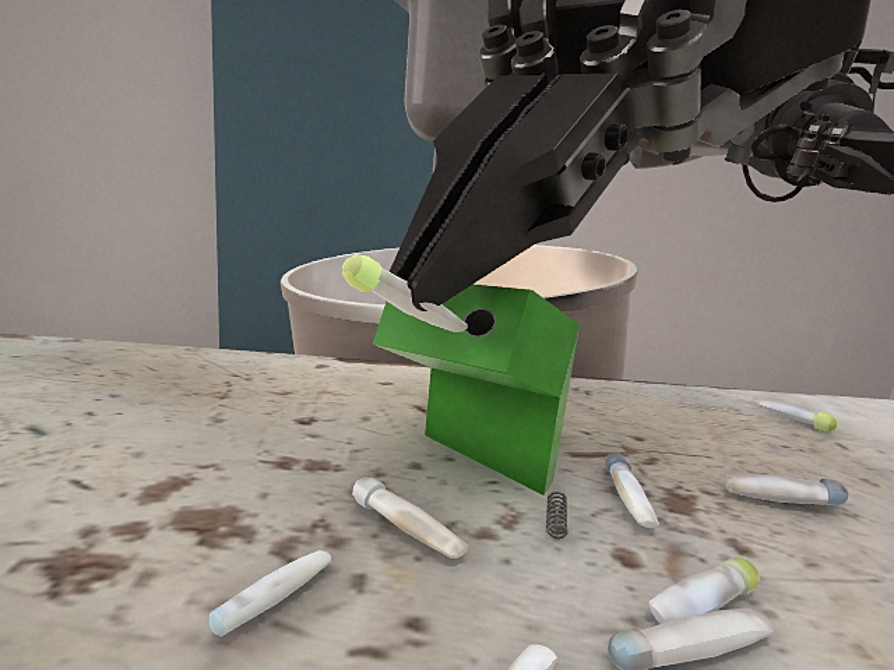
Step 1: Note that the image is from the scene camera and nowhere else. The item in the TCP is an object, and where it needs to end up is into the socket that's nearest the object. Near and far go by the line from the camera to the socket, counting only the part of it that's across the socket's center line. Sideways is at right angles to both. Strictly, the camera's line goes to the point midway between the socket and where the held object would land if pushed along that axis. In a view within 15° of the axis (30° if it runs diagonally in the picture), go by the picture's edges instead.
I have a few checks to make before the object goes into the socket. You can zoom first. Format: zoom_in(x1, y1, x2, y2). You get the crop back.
zoom_in(330, 200, 530, 400)
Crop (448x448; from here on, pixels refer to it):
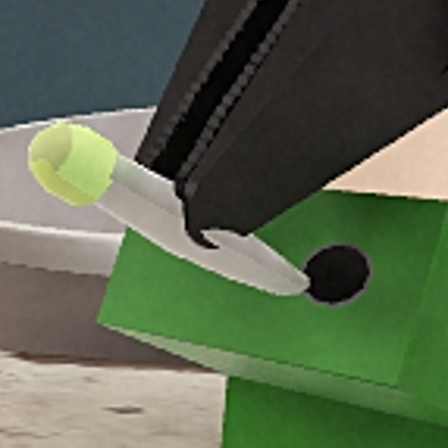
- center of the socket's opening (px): (335, 274)
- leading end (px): (290, 286)
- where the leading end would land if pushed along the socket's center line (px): (313, 297)
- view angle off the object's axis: 45.1°

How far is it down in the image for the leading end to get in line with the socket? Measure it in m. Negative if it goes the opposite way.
-0.003

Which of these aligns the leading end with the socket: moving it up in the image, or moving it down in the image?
up

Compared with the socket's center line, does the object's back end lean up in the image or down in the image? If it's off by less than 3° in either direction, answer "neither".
neither

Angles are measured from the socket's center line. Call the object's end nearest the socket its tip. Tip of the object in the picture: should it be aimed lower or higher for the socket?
higher
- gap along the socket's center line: 0.004 m

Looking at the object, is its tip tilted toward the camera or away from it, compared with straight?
toward

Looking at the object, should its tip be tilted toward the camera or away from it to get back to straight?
away

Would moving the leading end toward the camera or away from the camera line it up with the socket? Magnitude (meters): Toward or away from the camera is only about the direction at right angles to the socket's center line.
0.001 m toward
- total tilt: 5.1°
